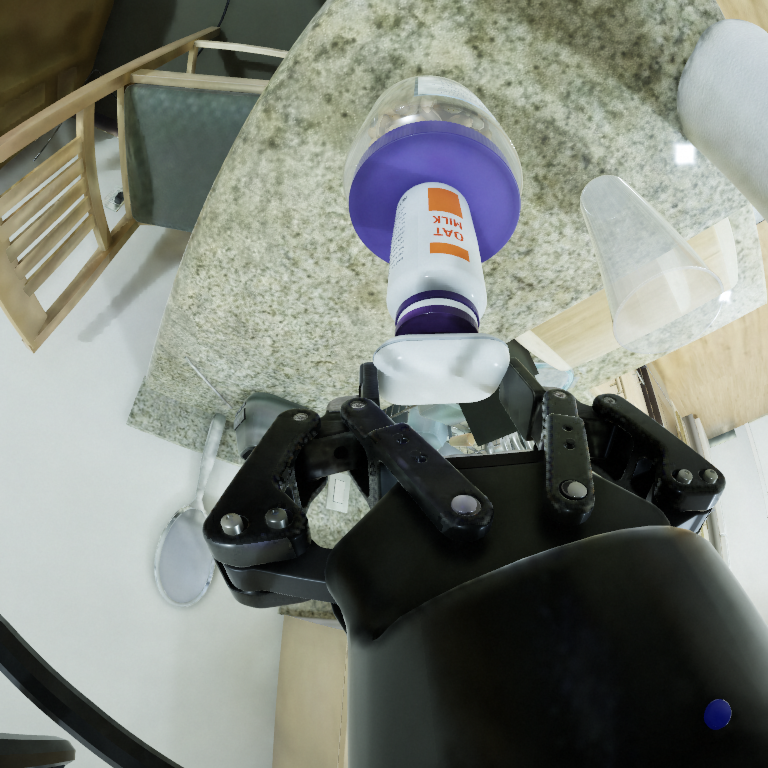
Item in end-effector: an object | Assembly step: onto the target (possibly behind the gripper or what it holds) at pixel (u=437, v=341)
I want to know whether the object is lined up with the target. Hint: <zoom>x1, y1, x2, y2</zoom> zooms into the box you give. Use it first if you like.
<zoom>380, 260, 560, 440</zoom>
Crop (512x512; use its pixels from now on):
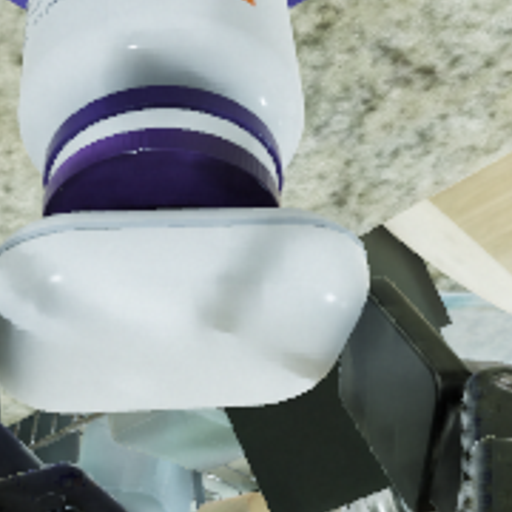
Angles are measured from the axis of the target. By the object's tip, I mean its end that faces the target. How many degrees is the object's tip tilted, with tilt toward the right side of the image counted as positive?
-5.4°
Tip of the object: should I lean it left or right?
Right.
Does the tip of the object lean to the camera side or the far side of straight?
It leans to the camera side, by 3.9°.
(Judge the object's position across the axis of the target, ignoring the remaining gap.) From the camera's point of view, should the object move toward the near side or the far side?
Toward the near side.
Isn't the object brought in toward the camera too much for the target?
No
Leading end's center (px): (165, 266)
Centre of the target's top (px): (162, 232)
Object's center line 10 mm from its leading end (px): (172, 320)
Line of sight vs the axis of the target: 51.7°
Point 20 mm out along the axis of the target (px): (163, 338)
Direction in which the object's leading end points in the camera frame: [-0.04, -0.88, 0.48]
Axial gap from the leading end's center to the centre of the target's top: 3.0 mm
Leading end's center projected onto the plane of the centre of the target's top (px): (165, 252)
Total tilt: 6.7°
